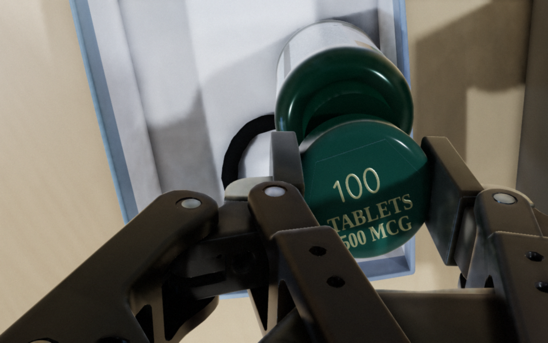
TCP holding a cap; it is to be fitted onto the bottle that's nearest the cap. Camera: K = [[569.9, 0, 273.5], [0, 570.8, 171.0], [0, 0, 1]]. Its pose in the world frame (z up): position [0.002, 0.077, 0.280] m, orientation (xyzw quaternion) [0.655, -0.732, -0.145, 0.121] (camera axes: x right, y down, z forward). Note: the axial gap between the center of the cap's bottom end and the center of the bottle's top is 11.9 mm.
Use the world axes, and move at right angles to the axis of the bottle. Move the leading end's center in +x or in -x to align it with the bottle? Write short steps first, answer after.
Move right ≈ 3.0 mm, along [0.23, -0.97, 0.00]
Move away from the camera ≈ -7.2 mm, along [-0.97, -0.23, 0.00]
x: 3.0 × 0.23 + -7.2 × -0.97 = 7.7 mm
Answer: +x

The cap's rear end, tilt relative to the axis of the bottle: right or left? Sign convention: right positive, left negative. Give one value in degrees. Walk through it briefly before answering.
Leading end at (354, 177)
10 mm back along its center line: (359, 186)
If it were straight, that would be at (358, 190)
The difference has a component of 2.3 px right
At about 3.48 px/mm, that's 2.3 / 3.48 = 0.7 mm
Its rear end leans asin(0.7 / 10) = 4° that way, so its leading end points left
Answer: 4

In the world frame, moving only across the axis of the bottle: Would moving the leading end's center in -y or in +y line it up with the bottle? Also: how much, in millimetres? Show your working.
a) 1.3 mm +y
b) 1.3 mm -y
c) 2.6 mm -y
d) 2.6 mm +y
Move right ≈ 3.0 mm, along [0.23, -0.97, 0.00]
Move away from the camera ≈ -7.2 mm, along [-0.97, -0.23, 0.00]
y: 3.0 × -0.97 + -7.2 × -0.23 = -1.3 mm
Answer: b

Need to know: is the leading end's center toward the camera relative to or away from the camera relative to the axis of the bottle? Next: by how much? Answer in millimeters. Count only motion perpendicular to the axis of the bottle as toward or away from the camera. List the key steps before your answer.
Leading end at (354, 177), bottle at (352, 140)
Gap along the axis ≈ 11.9 mm
Pushed straight on, it lands at (350, 163)
Its miss has a component of 20.9 px away from the camera
Scale that way ≈ 2.9 px/mm
Offset = 20.9 / 2.9 = 7.2 mm
Answer: 7.2 mm away

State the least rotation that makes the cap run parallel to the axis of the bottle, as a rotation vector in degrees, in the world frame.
[-2, -7, 0]

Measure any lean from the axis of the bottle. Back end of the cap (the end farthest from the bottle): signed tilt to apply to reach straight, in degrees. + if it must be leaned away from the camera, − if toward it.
6°

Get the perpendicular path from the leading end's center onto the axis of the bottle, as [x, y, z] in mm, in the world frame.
[7.7, -1.3, 0.0]

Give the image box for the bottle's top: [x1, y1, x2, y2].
[304, 93, 401, 184]

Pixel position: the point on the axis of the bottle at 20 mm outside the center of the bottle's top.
(360, 162)

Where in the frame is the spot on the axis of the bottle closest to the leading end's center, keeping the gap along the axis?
(356, 153)
